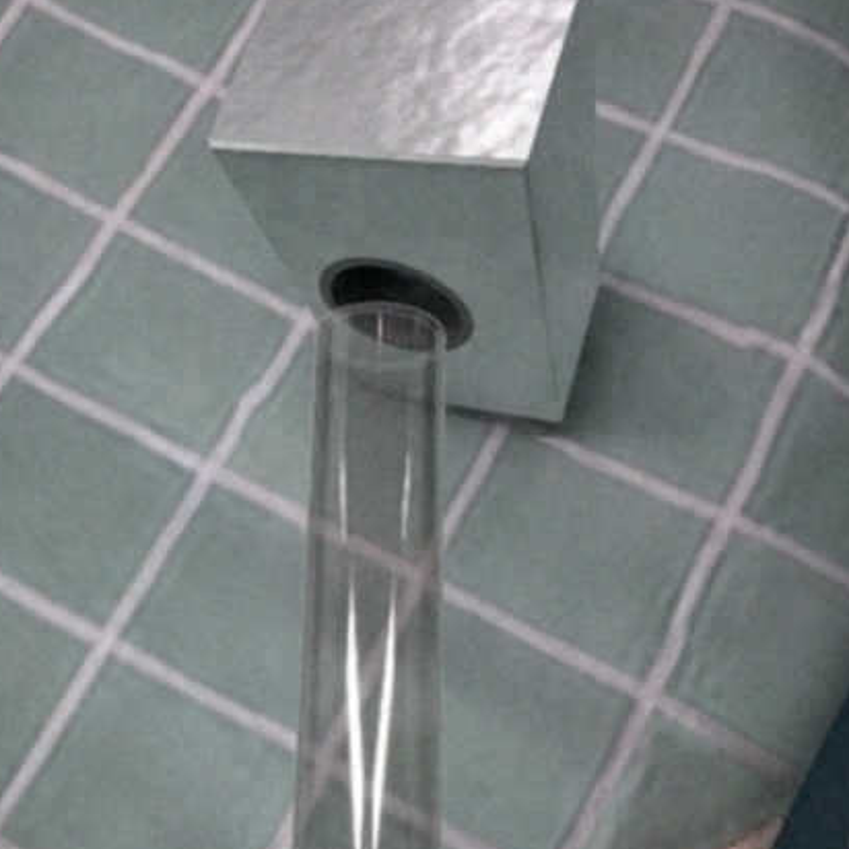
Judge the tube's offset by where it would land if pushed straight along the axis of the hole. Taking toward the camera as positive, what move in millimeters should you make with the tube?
-12.8 mm

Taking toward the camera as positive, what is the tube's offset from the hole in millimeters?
12.8 mm

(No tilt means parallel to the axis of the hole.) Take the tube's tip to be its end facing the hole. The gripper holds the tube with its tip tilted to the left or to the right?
The tip is tilted to the left.
